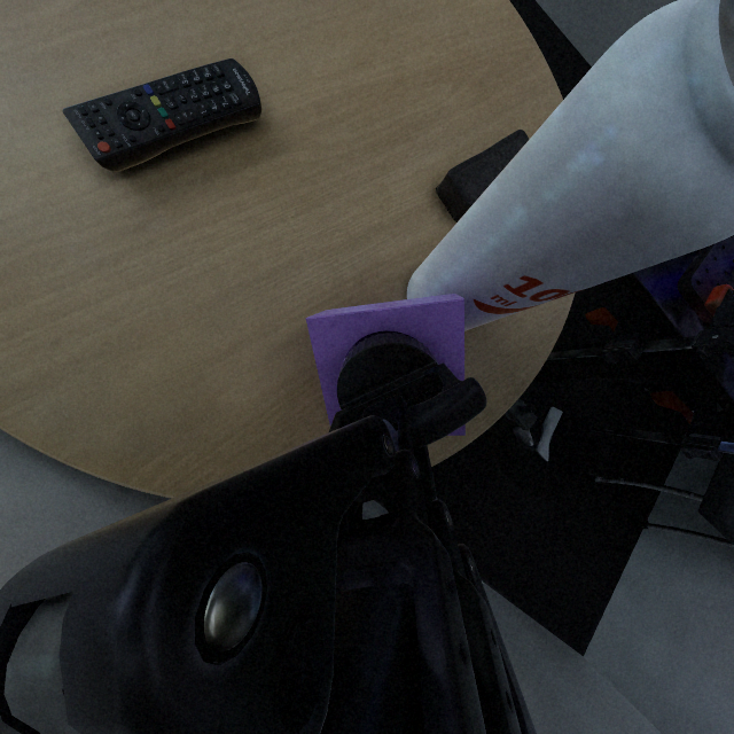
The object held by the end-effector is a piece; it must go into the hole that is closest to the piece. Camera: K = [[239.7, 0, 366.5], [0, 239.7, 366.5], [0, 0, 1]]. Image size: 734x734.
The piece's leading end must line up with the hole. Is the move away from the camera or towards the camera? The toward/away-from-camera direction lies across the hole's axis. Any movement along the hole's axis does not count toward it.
Away

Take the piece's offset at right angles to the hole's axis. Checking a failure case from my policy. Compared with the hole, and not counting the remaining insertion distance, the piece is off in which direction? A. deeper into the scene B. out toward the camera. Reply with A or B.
B

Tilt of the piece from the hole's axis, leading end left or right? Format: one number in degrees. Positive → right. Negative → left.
-9

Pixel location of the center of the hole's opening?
(388, 378)

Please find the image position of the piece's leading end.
(389, 379)

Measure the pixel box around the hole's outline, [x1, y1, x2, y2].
[342, 330, 438, 419]

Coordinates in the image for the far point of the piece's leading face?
(378, 417)

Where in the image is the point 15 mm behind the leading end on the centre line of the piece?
(390, 390)

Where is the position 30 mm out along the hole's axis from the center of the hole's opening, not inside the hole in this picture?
(382, 397)

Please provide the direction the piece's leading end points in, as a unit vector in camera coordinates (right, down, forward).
[0.05, -0.43, 0.90]

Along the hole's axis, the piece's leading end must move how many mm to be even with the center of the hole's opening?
5.8 mm

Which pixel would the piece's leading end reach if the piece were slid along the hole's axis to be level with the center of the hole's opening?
(390, 375)

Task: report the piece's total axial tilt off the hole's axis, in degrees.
9
